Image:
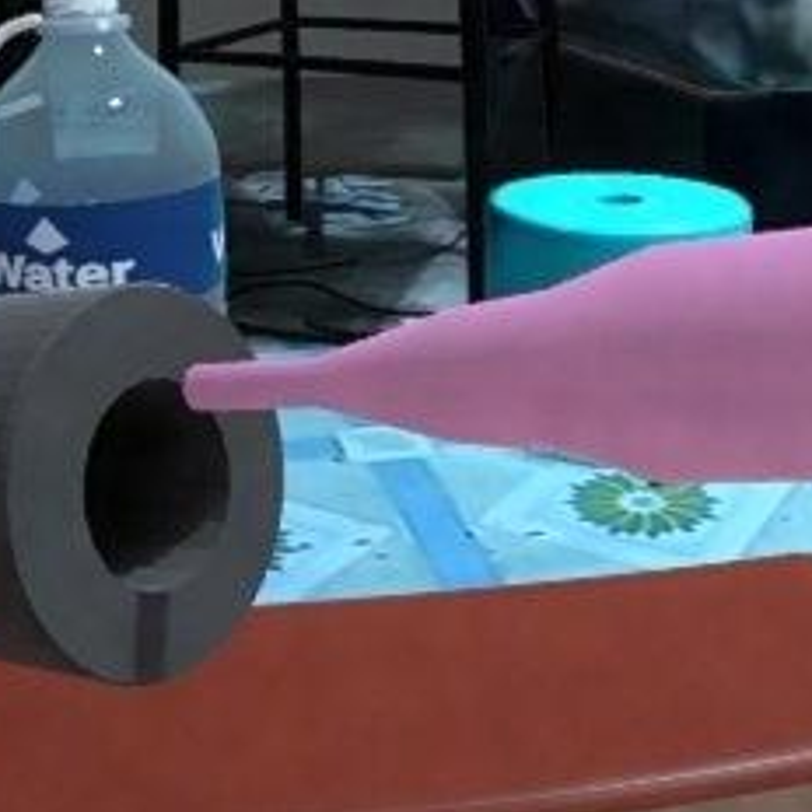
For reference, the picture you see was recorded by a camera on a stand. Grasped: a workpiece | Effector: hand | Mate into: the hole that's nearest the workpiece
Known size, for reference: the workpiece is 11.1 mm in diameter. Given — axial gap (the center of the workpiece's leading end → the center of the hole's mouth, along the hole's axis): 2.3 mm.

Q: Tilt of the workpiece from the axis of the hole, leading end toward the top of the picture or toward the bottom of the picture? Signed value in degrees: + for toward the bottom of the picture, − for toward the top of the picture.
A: 1

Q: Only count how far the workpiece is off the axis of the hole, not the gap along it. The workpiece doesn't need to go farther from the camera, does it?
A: No, it doesn't.

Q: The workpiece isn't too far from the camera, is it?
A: Yes, it is.
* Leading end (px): [199, 387]
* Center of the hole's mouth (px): [160, 485]
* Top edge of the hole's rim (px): [162, 377]
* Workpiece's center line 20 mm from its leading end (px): [488, 373]
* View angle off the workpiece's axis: 48 deg
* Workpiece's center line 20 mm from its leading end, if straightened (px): [489, 378]
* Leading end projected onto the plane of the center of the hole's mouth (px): [171, 388]
